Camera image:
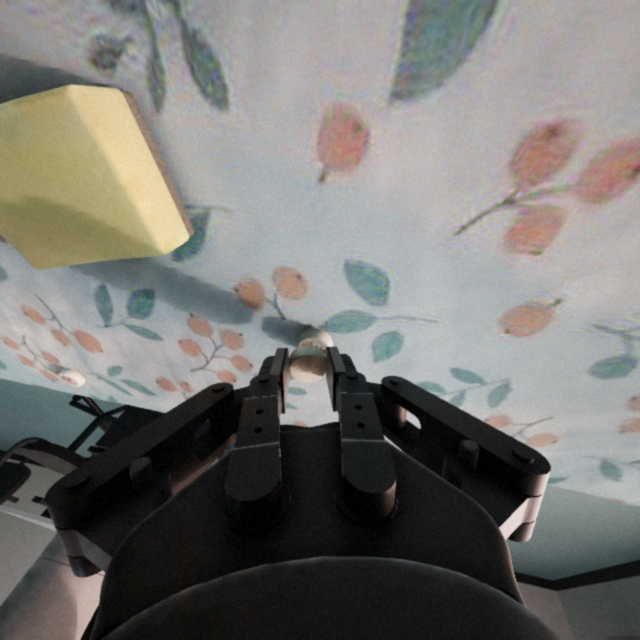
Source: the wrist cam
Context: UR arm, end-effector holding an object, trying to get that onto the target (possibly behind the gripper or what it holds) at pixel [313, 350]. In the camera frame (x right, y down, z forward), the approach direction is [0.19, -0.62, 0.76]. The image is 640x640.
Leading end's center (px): (307,359)
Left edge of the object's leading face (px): (289,356)
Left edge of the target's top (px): (296,345)
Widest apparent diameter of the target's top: 34 px
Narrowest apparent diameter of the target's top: 23 px
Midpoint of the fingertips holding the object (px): (307,366)
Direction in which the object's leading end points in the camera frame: [-0.06, -0.52, 0.85]
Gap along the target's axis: 10 mm
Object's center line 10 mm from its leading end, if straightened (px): (303,370)
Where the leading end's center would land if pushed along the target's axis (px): (310,348)

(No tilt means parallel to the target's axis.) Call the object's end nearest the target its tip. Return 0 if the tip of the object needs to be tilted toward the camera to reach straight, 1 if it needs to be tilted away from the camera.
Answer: 0

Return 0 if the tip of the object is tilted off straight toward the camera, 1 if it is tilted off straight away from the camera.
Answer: 1

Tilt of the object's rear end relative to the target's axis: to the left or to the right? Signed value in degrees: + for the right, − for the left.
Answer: 12

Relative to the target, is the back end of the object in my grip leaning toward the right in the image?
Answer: Yes
